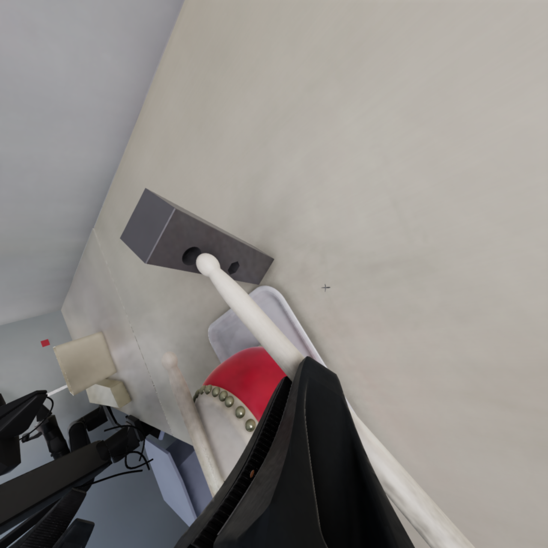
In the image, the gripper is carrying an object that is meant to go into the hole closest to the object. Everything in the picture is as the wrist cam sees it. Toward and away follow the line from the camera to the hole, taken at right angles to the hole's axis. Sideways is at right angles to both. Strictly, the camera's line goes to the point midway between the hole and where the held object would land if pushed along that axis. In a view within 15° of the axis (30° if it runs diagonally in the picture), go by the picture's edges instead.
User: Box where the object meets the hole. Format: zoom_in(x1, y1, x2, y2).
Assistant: zoom_in(160, 230, 260, 330)
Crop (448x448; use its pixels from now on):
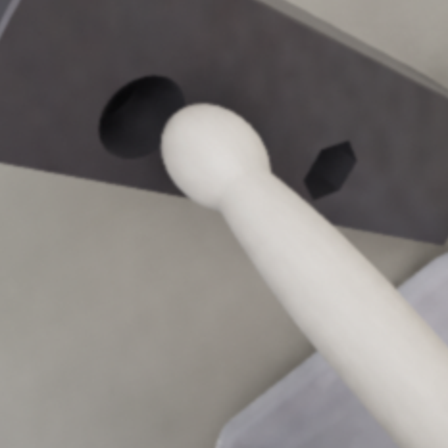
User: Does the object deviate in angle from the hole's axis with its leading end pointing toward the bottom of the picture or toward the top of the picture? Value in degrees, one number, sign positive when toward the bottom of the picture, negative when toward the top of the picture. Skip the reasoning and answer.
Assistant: -9
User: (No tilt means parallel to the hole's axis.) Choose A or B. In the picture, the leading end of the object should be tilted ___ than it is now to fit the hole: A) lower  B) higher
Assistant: A
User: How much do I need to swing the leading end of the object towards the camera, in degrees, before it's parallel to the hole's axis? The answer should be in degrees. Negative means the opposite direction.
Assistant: -9
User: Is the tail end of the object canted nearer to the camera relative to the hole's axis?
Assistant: No
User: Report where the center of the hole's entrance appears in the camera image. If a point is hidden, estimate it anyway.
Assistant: [143, 117]
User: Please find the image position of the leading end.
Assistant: [180, 117]
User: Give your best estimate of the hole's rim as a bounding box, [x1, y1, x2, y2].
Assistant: [98, 75, 184, 158]
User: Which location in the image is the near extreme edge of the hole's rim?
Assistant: [113, 95]
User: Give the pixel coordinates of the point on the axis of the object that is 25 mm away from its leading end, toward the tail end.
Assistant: [273, 223]
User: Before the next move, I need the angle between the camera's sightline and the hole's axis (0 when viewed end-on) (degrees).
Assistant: 45
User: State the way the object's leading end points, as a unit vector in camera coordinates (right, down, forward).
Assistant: [-0.67, -0.68, 0.29]
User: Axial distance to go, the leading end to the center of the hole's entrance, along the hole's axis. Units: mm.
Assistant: 5.8 mm
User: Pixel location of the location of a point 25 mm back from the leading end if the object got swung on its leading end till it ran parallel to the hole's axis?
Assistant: [281, 196]
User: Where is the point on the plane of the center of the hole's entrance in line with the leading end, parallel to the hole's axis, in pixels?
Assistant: [159, 100]
